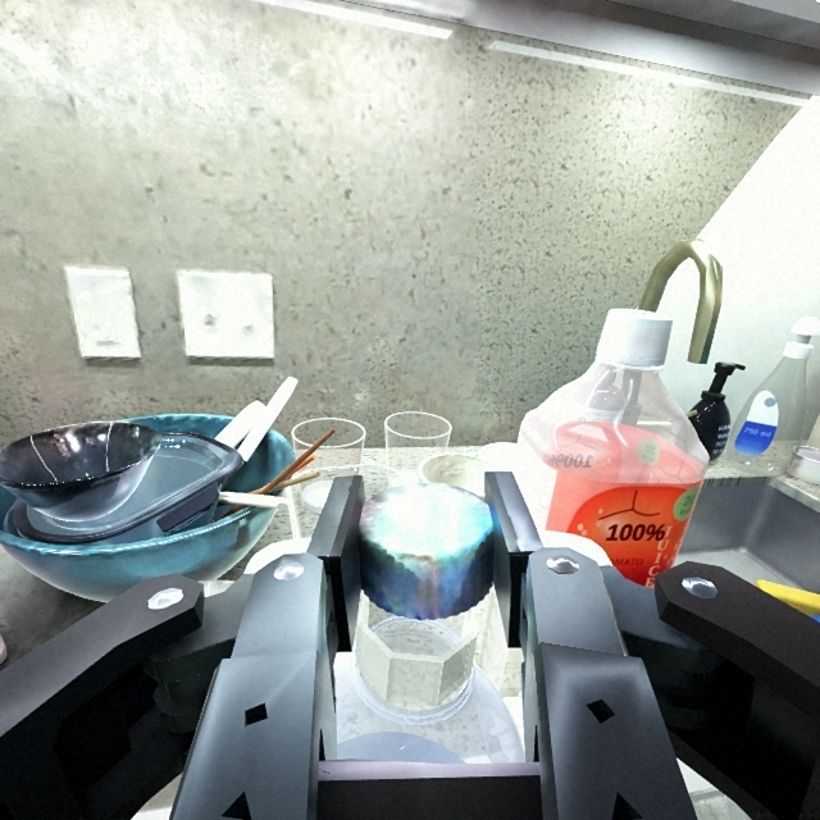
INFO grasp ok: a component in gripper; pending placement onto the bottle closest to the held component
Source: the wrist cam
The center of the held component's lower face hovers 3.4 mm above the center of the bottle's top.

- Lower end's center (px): (425, 569)
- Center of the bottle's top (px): (418, 610)
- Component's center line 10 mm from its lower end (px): (425, 535)
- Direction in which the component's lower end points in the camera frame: [0.03, 0.95, 0.32]
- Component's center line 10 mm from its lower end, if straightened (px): (429, 536)
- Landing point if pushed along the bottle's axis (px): (424, 580)

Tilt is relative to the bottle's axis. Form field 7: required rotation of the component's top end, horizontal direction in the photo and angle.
Right, 6°

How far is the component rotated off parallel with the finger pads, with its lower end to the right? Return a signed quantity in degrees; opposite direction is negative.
-1

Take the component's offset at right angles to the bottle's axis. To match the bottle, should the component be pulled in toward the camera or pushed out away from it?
Pulled in

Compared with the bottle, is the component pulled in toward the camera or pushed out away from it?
Pushed out

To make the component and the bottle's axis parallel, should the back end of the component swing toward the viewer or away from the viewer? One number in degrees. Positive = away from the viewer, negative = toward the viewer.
-1

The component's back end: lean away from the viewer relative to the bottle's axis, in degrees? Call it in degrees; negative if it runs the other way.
+1
